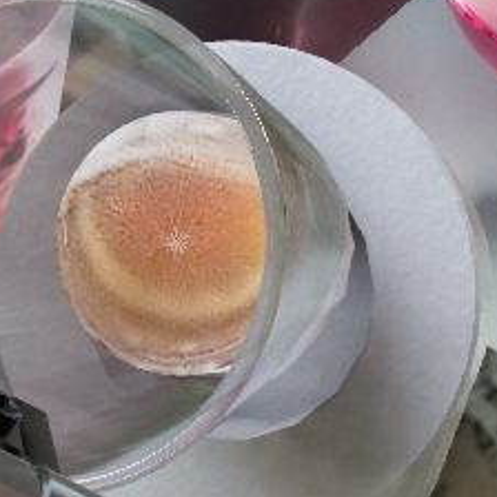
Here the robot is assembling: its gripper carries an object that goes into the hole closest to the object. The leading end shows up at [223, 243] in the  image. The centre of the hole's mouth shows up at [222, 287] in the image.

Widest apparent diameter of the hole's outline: 302 px
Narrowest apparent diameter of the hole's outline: 288 px
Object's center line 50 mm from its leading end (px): [138, 240]
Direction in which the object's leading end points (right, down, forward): [0.34, 0.11, 0.93]
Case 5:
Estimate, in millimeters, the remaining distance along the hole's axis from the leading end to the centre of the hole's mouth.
Unclear when looking along the axis: roughly 0 to 21 mm. A look from the side would help.
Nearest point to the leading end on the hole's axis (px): [207, 287]
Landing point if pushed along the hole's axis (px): [237, 245]
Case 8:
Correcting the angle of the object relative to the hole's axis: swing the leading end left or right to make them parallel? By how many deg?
Left, 2°
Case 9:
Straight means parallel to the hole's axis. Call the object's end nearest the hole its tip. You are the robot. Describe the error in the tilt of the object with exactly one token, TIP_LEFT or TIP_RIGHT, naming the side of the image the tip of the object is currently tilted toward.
TIP_RIGHT
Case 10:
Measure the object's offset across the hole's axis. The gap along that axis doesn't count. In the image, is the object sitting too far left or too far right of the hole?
Right
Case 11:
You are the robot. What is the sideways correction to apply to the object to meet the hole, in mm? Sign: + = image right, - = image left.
-3.1 mm
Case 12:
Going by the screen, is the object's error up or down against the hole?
The error is up on the screen.
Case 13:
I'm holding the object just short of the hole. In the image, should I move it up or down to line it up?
down
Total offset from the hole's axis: 8.7 mm
